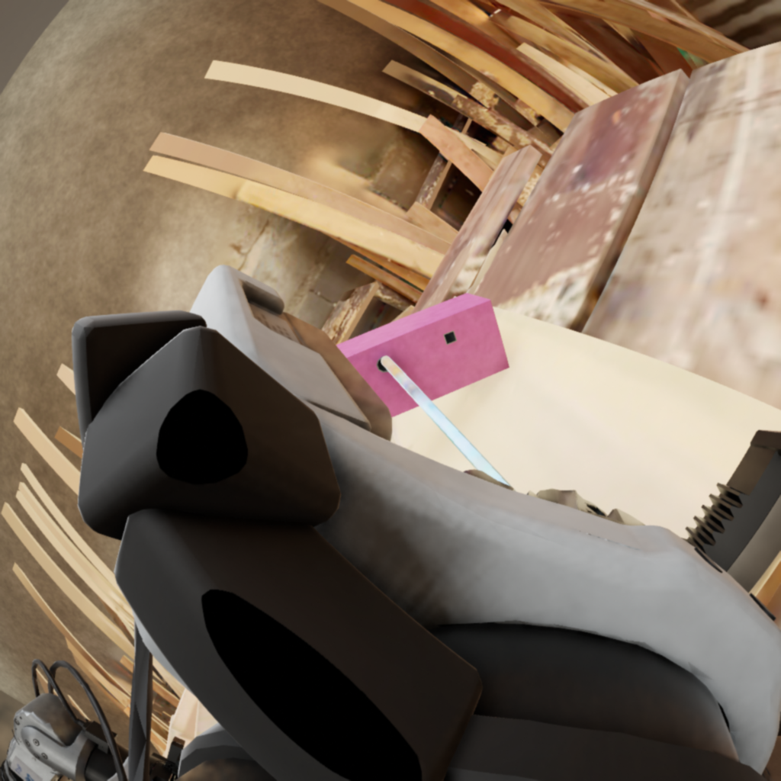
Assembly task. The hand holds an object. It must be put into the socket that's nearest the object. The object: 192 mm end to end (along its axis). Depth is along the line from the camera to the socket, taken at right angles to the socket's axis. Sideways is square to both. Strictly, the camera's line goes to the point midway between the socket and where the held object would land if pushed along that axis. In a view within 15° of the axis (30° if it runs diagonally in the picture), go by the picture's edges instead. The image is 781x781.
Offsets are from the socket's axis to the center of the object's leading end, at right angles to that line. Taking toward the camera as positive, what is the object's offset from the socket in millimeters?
3 mm

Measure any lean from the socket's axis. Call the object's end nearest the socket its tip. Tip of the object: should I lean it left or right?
Right.

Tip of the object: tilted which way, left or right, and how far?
6° to the left

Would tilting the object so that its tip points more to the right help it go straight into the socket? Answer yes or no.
yes

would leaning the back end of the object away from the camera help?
no
